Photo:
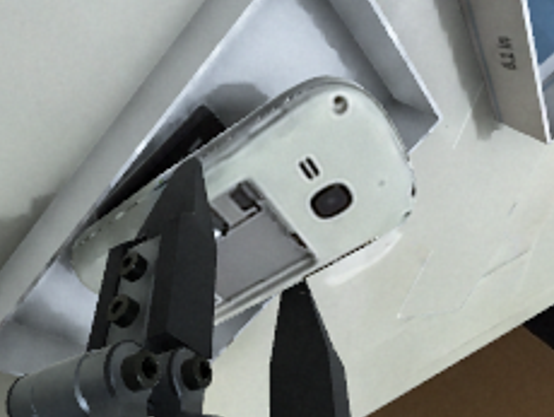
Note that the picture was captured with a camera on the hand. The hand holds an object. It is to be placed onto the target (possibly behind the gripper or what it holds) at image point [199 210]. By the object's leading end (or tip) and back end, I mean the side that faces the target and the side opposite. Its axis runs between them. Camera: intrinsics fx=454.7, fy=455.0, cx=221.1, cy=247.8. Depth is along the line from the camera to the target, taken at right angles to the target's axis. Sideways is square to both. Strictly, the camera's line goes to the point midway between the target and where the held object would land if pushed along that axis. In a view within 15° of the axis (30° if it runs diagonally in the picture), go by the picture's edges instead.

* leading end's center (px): [239, 214]
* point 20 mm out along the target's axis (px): [220, 241]
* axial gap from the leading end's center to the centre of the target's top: 18 mm
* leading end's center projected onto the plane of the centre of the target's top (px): [218, 189]
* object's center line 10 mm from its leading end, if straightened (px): [252, 231]
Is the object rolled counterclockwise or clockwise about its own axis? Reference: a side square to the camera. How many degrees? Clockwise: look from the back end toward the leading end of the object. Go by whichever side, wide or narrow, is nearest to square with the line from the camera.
22° counterclockwise
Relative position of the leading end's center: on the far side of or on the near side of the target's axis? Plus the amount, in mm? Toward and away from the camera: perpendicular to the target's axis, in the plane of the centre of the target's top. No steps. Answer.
3 mm to the near side
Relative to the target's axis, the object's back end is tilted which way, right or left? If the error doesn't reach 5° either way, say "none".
left
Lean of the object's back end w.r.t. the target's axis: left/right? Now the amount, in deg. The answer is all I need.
16° left
